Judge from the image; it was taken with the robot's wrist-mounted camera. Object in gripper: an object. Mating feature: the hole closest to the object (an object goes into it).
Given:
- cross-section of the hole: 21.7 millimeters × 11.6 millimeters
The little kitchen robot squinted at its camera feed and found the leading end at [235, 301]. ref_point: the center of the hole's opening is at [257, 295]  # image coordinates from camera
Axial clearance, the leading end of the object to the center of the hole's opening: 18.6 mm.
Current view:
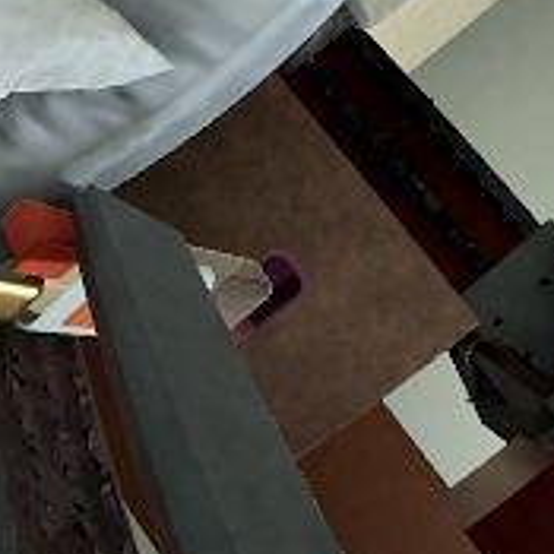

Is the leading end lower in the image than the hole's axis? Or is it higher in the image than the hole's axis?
Lower
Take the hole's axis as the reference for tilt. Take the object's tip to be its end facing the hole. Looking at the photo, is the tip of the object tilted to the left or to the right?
To the right.
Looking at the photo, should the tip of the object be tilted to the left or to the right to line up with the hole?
To the left.
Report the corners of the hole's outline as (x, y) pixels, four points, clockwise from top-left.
[208, 302], [279, 249], [307, 287], [235, 341]
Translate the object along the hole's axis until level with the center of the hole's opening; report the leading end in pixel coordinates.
[256, 306]
